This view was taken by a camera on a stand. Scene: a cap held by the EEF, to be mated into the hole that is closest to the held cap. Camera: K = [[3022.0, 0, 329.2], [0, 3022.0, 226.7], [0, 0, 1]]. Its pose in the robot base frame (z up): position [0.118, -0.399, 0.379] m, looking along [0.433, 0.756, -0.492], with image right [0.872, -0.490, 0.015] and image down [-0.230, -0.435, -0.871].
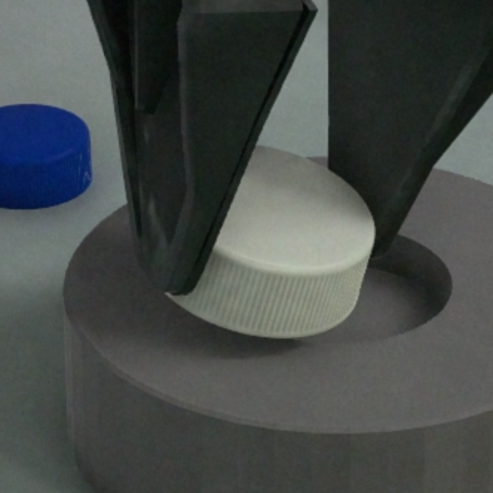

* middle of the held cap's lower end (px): (250, 269)
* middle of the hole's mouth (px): (334, 281)
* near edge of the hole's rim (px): (335, 343)
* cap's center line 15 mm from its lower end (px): (268, 207)
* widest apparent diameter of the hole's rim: 236 px
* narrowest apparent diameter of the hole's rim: 120 px
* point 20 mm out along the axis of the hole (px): (336, 193)
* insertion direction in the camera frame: [-0.01, 0.87, 0.49]
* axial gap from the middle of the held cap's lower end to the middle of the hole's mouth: 8.1 mm
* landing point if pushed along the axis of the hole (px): (250, 305)
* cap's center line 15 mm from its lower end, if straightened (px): (250, 202)
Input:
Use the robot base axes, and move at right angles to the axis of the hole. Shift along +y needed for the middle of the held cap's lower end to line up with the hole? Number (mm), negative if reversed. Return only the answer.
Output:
0.3
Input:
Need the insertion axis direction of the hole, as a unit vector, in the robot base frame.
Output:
[0.00, 0.00, -1.00]
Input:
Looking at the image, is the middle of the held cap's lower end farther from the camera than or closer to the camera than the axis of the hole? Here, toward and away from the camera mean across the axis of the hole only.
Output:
closer
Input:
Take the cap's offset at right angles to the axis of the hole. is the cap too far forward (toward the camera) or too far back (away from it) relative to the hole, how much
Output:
too far forward, 9.5 mm
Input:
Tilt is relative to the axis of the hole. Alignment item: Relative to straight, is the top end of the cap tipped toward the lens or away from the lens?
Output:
The top end is tipped 5° toward the lens.
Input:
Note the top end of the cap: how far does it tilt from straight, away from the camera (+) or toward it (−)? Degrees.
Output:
-5°
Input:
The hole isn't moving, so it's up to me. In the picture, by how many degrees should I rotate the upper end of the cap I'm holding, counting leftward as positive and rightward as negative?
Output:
14°
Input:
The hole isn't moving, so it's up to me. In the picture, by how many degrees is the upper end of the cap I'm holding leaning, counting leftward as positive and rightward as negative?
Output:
-14°
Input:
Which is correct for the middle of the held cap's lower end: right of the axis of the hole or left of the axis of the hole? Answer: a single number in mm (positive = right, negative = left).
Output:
-16.5
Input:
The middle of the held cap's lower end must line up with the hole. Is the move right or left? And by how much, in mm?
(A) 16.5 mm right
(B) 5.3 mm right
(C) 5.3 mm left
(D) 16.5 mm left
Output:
A
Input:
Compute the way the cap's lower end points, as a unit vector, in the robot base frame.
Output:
[-0.16, 0.19, -0.97]
